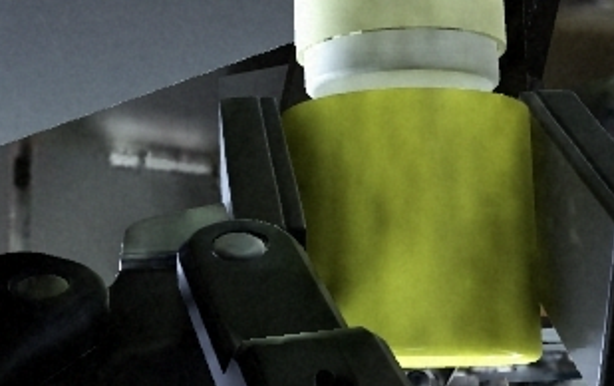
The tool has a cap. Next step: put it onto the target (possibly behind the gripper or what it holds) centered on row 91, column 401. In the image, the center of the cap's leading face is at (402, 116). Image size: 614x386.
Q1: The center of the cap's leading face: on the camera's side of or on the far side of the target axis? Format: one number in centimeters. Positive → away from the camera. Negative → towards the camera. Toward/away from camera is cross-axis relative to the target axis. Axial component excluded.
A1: -0.79
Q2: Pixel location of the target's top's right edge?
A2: (500, 87)
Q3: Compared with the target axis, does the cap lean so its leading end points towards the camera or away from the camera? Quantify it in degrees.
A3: away, 1°
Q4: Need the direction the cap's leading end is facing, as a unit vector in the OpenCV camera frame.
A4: [0.00, -0.97, 0.24]
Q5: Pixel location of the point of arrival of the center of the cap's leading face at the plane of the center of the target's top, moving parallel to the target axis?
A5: (400, 77)
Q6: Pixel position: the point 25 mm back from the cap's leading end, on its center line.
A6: (410, 321)
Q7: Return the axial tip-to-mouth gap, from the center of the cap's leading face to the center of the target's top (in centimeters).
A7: 0.49 cm
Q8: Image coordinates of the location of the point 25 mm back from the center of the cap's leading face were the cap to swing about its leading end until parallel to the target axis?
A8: (411, 321)
